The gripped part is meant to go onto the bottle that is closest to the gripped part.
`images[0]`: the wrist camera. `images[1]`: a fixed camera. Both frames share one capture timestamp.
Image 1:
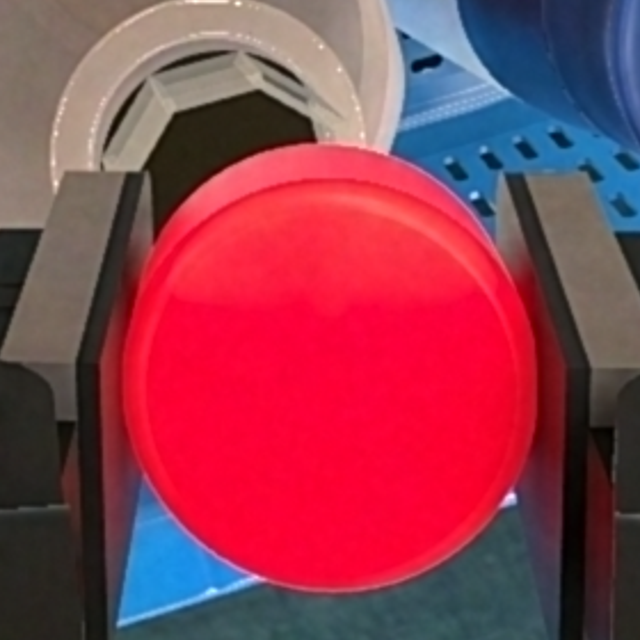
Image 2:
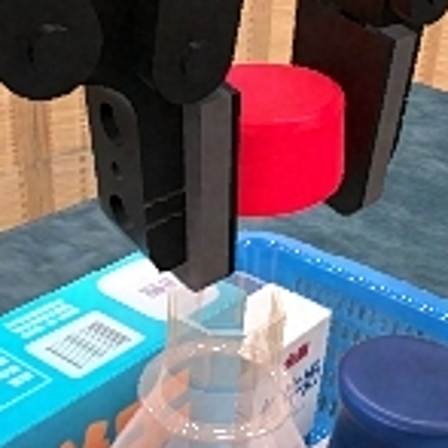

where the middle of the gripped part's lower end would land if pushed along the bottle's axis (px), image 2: (246, 306)
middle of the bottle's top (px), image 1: (243, 201)
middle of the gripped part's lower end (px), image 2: (260, 178)
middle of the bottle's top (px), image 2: (227, 300)
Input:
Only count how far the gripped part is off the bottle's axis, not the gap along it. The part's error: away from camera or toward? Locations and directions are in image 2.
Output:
Toward the camera.
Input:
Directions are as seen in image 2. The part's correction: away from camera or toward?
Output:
Away from the camera.
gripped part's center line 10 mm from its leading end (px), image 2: (258, 126)
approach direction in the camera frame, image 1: [-0.12, -0.06, 0.99]
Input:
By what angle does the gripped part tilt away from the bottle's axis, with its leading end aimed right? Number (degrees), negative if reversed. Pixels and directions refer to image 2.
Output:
8
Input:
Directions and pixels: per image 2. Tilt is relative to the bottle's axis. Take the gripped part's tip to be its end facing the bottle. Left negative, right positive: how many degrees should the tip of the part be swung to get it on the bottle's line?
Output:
-8°
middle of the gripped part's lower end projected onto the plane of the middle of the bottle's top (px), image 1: (264, 239)
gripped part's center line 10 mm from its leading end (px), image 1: (327, 364)
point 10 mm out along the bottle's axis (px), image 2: (231, 256)
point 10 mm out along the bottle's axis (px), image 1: (261, 228)
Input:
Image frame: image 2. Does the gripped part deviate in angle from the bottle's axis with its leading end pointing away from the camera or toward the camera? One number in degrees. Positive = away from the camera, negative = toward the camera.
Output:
5
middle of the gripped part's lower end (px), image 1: (322, 326)
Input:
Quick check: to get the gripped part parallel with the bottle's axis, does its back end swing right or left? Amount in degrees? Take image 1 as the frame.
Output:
9° right
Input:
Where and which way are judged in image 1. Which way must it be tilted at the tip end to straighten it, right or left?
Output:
left
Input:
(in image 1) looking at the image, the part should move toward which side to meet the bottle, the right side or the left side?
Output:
the left side
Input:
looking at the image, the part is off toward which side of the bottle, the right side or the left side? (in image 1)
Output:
the right side
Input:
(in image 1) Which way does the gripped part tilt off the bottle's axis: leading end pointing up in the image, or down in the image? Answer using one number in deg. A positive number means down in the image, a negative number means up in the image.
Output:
1
